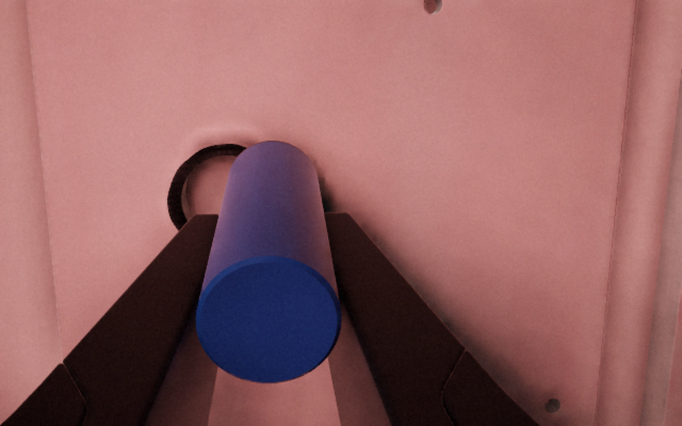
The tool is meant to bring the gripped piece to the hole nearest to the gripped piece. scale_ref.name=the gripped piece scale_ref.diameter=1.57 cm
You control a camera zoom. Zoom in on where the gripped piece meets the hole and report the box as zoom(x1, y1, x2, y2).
zoom(140, 20, 430, 310)
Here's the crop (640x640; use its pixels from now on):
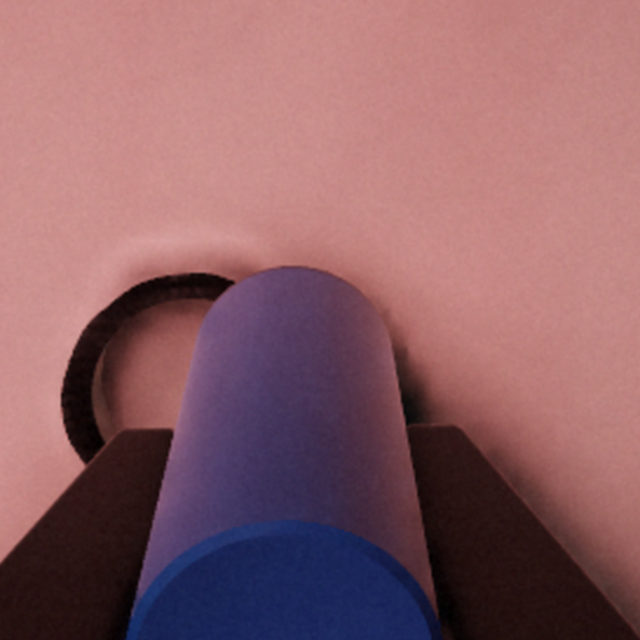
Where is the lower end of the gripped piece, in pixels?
[293, 360]
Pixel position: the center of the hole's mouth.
[193, 398]
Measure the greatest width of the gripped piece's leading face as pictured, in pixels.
198 px
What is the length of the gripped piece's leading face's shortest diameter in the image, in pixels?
187 px
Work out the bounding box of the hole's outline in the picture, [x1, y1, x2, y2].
[91, 299, 295, 495]
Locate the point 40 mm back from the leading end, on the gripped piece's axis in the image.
[287, 586]
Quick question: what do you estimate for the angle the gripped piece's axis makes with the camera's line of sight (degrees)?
18.0°
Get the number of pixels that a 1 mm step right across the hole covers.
11.9
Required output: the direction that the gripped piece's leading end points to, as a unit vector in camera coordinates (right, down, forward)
[-0.08, -0.35, 0.93]
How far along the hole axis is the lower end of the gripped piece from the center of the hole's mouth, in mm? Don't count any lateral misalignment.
Unclear from nearly end-on: about 5 to 19 mm. A side view would help.
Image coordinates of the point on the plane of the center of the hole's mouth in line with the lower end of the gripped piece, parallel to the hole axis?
[292, 342]
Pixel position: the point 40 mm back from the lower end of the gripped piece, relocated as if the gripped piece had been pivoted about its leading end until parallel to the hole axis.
[304, 502]
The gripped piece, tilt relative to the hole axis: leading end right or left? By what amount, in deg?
right, 1.5°
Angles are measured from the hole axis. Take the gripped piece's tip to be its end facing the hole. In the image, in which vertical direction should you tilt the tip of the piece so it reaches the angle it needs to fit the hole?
Down
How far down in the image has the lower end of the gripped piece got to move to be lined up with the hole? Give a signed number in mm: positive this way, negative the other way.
4.7
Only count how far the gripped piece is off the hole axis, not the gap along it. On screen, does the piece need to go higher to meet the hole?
No
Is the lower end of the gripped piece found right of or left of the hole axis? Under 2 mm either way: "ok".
right
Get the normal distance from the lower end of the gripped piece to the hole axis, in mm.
9.7 mm
